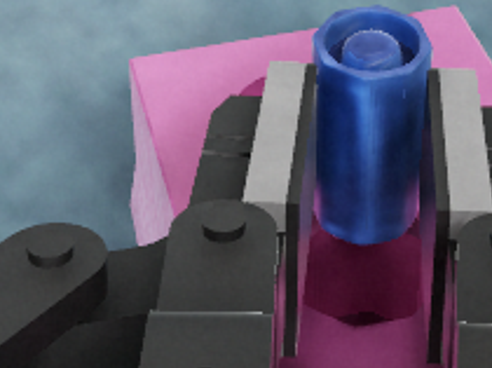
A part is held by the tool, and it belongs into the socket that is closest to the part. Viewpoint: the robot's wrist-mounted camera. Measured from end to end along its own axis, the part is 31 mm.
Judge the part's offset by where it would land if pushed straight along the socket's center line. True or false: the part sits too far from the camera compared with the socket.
True
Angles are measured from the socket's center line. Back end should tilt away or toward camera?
away
